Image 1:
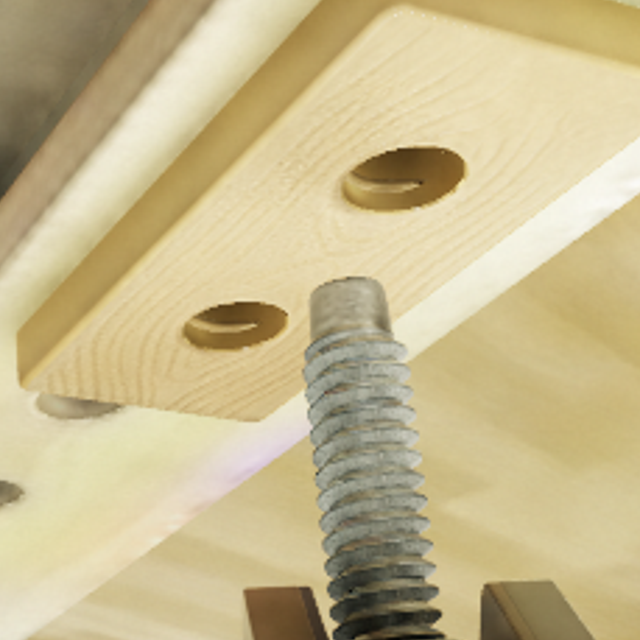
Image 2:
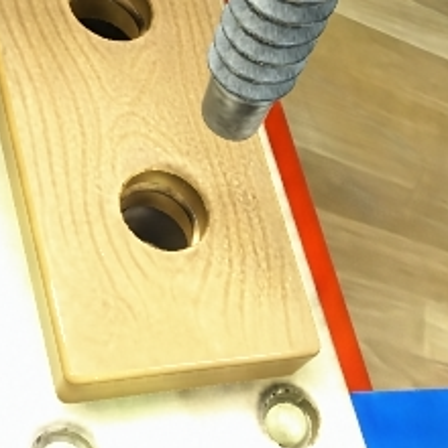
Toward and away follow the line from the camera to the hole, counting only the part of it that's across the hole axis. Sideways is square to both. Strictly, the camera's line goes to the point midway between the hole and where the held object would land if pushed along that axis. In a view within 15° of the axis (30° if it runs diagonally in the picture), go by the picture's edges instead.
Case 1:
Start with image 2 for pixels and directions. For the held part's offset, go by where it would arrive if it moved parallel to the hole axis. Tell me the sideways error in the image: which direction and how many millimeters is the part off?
Right, 2.4 mm
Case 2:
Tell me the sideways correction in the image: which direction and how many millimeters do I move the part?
Left, 2.4 mm
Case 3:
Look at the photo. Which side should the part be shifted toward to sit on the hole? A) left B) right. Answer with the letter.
A
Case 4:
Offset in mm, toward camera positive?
-7.6 mm
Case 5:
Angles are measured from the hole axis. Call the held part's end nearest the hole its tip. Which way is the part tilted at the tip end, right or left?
Right
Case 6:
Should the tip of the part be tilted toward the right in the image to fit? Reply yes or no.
no
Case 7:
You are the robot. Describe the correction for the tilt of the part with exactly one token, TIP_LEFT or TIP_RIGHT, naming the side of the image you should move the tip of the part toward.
TIP_LEFT
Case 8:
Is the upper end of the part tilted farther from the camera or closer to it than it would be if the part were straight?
farther
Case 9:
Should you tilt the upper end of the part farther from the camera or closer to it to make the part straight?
closer
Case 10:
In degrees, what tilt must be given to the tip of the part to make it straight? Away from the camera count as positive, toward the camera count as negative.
+2°
